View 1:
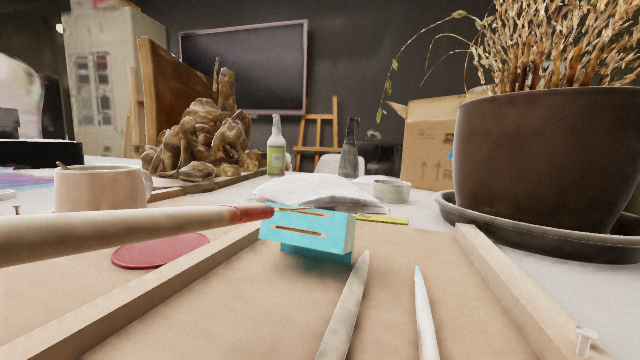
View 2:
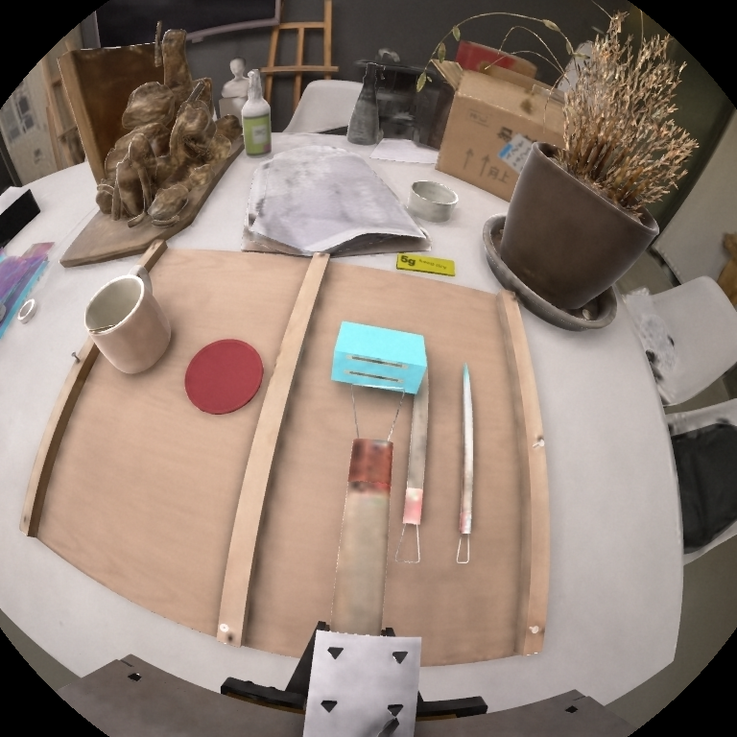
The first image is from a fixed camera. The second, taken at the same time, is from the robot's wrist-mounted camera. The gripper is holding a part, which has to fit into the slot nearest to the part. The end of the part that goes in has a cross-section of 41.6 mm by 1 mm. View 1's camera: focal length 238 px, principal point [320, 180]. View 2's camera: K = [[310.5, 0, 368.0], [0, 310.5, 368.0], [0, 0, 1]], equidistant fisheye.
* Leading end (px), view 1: [289, 207]
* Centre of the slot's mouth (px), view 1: [300, 211]
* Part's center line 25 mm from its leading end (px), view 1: [273, 209]
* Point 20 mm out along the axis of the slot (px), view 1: [291, 209]
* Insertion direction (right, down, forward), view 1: [0.28, 0.21, 0.93]
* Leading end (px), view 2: [378, 385]
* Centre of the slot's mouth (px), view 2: [377, 361]
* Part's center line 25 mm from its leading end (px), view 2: [375, 413]
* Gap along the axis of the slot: 30.1 mm
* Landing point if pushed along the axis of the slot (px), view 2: [380, 361]
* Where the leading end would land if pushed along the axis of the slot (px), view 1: [303, 210]
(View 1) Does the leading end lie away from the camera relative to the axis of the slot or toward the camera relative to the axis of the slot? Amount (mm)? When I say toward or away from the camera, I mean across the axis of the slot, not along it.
Toward, 2.1 mm
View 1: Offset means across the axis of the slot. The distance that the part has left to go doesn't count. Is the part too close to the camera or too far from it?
Too close
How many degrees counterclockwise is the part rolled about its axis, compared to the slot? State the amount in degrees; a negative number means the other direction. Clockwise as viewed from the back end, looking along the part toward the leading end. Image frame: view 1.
7
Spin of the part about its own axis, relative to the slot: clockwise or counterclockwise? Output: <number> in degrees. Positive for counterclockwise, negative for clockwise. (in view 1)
7
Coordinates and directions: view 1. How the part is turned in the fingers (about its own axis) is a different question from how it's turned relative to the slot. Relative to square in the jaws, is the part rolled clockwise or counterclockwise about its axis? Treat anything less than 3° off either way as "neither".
neither
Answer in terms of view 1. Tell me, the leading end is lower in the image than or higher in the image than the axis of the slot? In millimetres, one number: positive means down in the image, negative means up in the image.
-0.9
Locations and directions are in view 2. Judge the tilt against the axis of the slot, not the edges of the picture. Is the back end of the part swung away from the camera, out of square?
Yes
